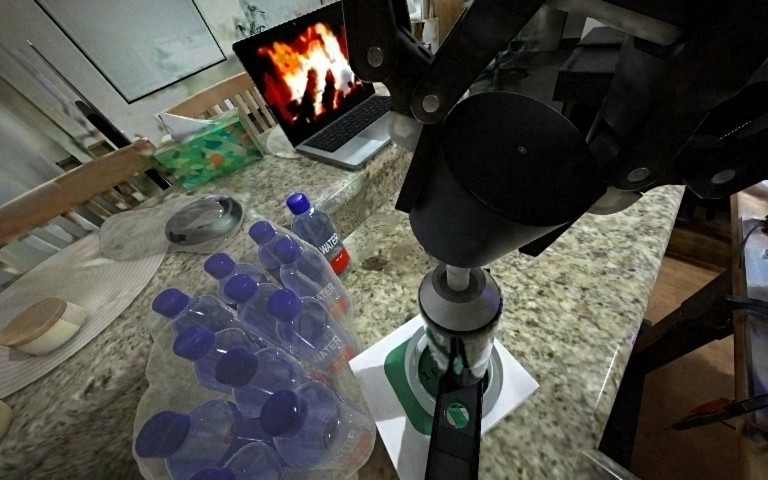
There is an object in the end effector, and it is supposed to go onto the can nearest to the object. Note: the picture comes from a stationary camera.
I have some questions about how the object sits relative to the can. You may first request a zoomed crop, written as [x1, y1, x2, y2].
[380, 100, 590, 310]
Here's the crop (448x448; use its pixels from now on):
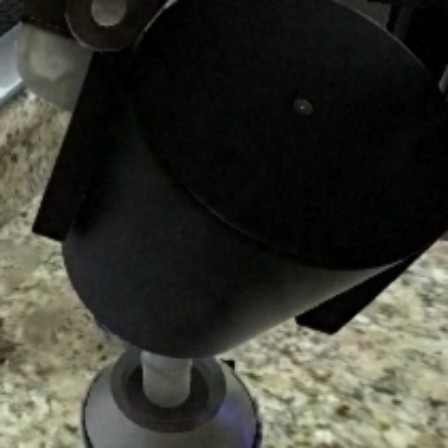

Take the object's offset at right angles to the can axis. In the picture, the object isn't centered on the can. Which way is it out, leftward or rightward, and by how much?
Rightward, 1.4 mm

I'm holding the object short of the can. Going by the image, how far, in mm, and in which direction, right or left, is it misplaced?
1.4 mm, right

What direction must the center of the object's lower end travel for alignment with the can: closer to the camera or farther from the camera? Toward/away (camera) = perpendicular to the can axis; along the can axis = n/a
Closer

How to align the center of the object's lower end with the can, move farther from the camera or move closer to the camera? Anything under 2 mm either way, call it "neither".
Closer

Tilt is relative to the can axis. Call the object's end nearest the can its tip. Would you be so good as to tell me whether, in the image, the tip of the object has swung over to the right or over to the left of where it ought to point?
It has swung 23° over to the left.

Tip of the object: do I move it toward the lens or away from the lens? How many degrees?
Toward the lens, 19°

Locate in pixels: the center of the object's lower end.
(171, 248)

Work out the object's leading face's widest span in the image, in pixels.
230

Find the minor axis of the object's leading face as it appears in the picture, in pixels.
192

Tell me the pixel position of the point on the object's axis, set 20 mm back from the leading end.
(213, 203)

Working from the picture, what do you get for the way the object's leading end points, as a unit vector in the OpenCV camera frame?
[-0.12, 0.35, 0.93]

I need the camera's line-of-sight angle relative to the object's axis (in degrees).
35

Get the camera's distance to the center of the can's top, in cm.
14.2 cm

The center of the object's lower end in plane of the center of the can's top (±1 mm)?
No

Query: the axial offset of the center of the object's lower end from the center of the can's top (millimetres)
25.5

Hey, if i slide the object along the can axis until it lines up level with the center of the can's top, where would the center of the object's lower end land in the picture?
(171, 318)

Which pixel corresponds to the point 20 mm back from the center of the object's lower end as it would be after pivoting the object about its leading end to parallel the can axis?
(171, 177)
